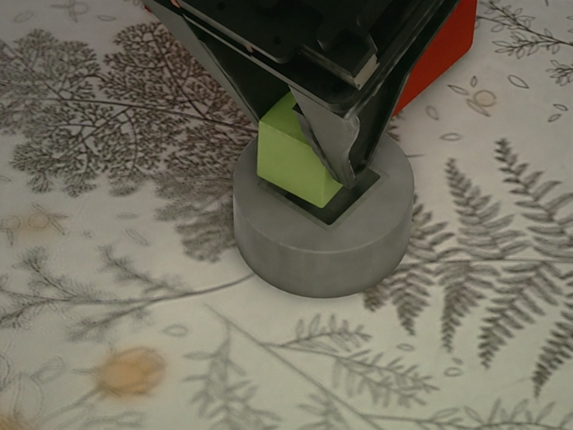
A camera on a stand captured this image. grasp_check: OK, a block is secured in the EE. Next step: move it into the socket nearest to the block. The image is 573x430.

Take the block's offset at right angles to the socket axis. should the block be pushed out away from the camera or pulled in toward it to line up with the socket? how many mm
pulled in toward the camera, 3 mm
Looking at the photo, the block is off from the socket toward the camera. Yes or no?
No
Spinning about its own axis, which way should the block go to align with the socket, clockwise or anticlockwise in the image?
It should go clockwise.
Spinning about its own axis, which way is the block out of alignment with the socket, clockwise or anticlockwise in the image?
It's out anticlockwise.
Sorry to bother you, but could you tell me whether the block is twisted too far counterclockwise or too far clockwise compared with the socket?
Counterclockwise
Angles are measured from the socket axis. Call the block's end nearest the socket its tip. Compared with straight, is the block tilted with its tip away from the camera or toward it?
It's tilted with its tip toward the camera.
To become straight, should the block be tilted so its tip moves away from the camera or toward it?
It should be tilted so its tip moves away from the camera.
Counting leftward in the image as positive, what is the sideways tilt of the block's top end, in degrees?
-2°
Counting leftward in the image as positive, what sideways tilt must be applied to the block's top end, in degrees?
2°
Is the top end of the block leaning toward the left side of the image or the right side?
Right side
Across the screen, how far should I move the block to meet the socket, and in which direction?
4 mm to the right
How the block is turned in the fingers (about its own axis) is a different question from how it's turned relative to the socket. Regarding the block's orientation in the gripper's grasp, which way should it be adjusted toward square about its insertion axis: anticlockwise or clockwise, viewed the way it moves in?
Clockwise
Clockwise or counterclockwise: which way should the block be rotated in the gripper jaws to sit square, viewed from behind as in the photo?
Clockwise
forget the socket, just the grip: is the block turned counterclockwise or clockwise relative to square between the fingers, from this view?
counterclockwise
